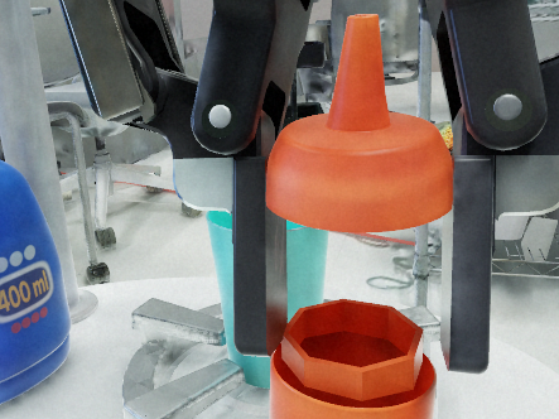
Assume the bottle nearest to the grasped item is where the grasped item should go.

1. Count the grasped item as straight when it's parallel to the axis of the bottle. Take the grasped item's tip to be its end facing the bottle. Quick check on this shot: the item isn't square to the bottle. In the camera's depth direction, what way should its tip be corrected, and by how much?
Toward the camera, 6.0°

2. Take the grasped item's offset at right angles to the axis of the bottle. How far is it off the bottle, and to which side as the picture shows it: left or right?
1 mm to the right

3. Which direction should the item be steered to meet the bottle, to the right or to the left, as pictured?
It should be steered to the left.

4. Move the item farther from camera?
Yes
